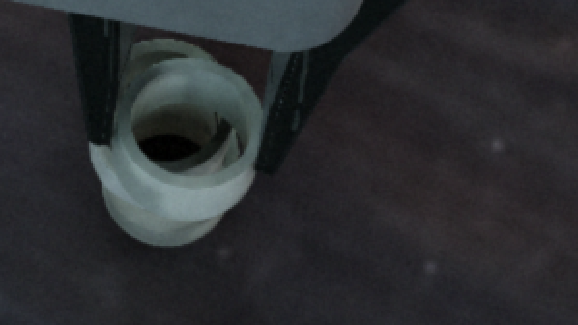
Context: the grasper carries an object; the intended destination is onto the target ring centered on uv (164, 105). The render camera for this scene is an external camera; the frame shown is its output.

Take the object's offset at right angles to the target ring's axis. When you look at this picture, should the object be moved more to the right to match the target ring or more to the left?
left
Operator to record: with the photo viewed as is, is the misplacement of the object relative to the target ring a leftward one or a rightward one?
Rightward
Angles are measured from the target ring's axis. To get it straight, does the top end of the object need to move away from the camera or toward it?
Toward
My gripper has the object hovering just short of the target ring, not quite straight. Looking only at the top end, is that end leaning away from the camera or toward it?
Away from the camera.
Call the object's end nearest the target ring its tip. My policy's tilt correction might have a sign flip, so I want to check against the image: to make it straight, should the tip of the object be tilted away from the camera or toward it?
The tip should be tilted away from the camera.
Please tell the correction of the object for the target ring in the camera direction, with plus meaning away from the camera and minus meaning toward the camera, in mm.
+8.0 mm
